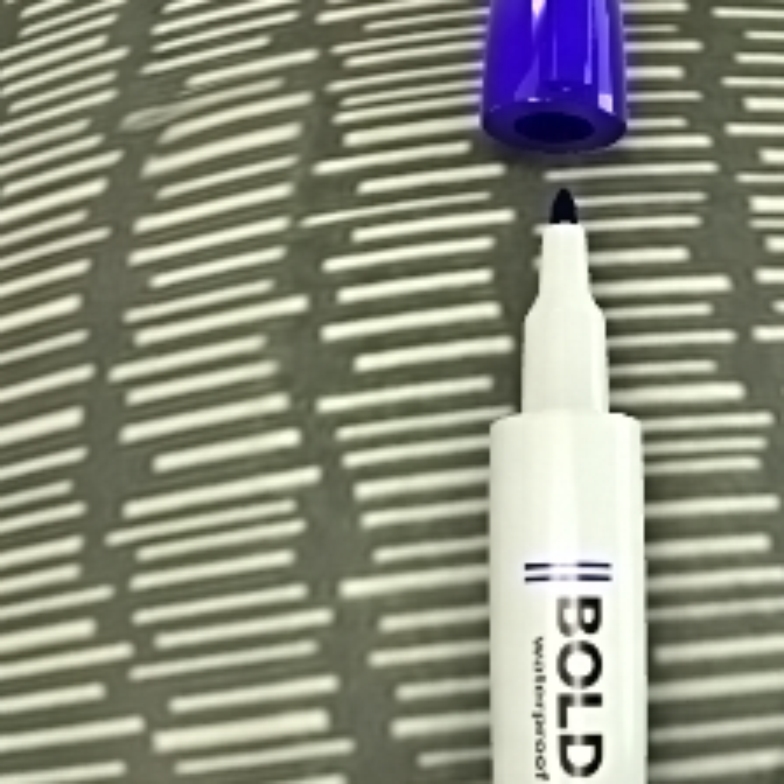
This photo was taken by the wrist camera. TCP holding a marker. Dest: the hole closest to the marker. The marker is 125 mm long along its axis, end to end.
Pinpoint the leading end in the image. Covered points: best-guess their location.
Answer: (563, 187)
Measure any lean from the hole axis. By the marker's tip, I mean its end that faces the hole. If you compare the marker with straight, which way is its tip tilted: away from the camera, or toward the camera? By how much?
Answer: Away from the camera, 2 degrees
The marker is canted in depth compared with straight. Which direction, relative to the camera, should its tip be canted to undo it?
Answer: Toward the camera
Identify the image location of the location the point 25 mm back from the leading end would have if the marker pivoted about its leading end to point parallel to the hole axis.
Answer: (562, 339)
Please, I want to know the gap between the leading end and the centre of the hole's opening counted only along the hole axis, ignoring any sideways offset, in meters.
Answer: 0.0132
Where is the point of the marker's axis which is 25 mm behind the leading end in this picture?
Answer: (565, 336)
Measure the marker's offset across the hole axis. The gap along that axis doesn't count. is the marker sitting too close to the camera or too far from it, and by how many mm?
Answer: too close to the camera, 3.1 mm
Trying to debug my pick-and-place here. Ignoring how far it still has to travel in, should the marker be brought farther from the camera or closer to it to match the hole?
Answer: Farther
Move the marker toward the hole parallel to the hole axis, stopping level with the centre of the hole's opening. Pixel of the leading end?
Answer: (564, 116)
